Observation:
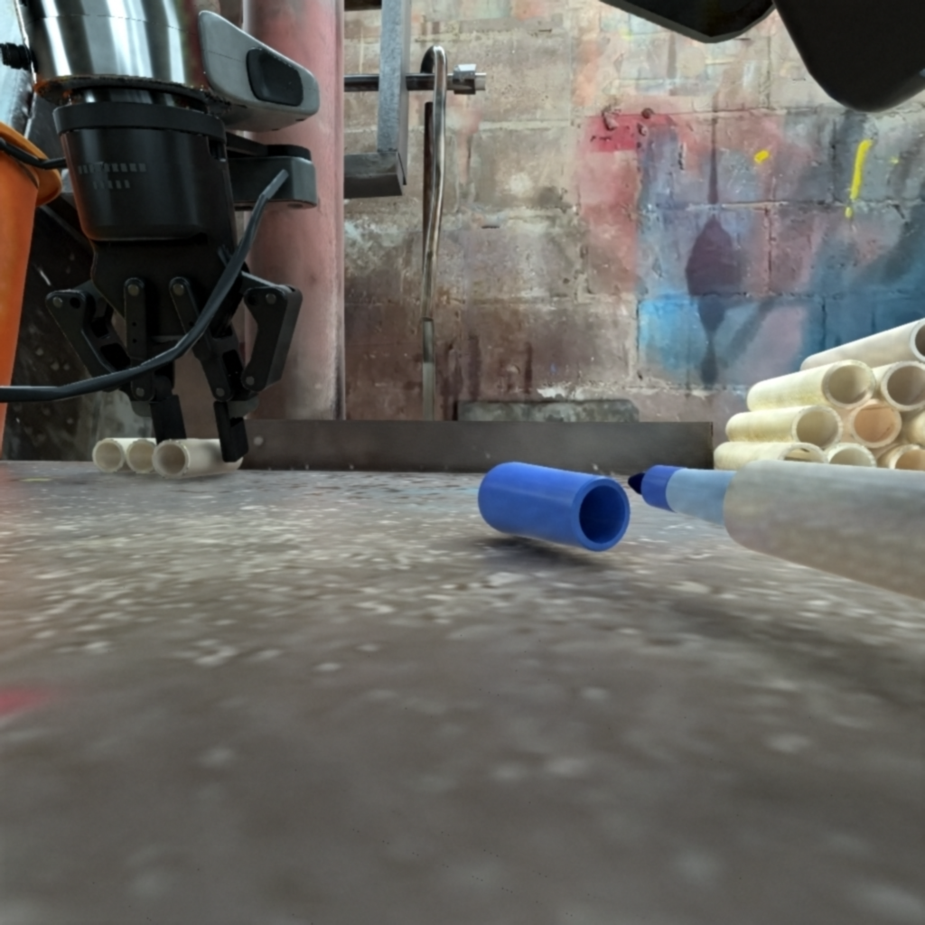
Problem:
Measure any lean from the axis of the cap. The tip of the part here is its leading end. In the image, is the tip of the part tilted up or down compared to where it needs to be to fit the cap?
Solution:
up

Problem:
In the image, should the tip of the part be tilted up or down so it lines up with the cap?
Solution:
down

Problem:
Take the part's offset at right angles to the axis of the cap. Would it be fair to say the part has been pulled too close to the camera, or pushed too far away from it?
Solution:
pushed

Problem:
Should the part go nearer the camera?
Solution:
Yes

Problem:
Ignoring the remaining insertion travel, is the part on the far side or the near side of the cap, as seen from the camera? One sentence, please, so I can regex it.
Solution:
It is on the far side.

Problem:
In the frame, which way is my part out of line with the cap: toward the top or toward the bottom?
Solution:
top
